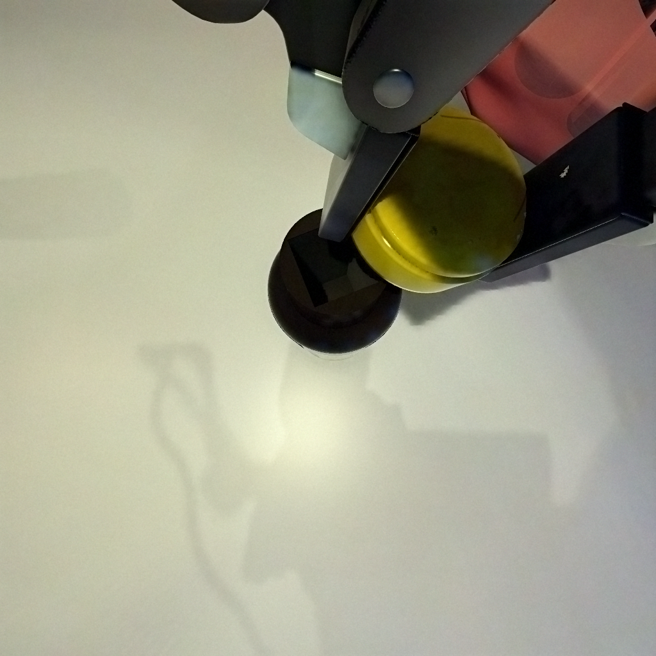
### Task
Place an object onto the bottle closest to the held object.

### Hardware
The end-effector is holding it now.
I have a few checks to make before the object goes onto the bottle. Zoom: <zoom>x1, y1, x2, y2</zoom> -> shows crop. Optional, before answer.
<zoom>240, 10, 640, 410</zoom>
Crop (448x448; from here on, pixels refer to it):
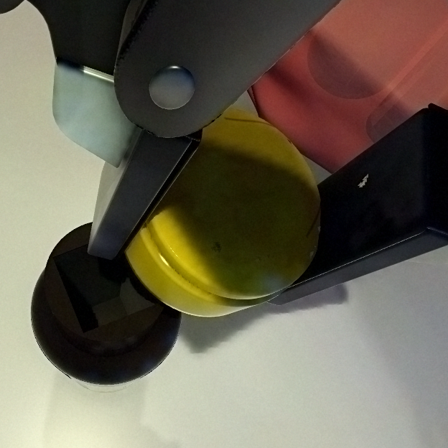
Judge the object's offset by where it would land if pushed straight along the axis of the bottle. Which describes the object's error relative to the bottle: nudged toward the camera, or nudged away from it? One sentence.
It's nudged away from the camera.
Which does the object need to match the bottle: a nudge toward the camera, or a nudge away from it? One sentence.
It needs a nudge toward the camera.
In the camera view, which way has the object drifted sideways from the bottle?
To the right
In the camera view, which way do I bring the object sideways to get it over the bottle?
To the left
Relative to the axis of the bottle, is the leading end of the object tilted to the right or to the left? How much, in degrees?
left, 13°
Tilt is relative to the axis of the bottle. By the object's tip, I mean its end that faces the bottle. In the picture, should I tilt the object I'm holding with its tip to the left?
No
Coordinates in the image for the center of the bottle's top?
(107, 279)
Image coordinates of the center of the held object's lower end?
(200, 233)
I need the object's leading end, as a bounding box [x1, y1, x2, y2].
[119, 154, 274, 316]
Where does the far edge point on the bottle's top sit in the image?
(128, 222)
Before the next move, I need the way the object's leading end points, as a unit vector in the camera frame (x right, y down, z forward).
[-0.23, 0.12, 0.97]
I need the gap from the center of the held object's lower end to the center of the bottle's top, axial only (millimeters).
5.8 mm
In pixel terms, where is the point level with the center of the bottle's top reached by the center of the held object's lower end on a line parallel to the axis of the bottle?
(194, 245)
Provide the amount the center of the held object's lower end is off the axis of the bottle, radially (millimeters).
23.6 mm
